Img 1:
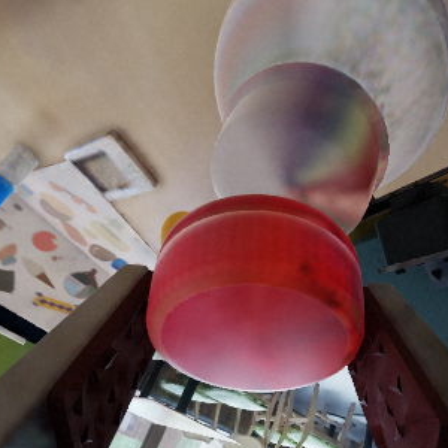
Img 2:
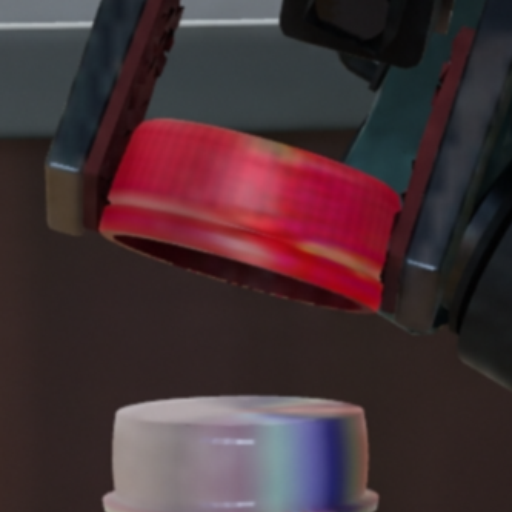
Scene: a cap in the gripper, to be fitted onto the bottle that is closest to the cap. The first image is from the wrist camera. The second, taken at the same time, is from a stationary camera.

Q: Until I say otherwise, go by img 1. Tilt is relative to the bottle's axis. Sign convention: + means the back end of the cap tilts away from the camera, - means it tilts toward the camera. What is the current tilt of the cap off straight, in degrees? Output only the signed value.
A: -15
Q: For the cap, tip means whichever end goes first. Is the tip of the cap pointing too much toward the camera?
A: No
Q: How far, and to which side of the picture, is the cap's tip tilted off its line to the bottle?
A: 13° to the left
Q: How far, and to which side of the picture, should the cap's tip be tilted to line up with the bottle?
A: 13° to the right
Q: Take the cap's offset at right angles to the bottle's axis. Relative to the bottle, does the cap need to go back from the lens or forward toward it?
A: Forward toward the lens, 4.8 mm.
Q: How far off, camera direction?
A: 4.8 mm too far from the camera.
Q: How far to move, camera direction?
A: 4.8 mm toward the camera.
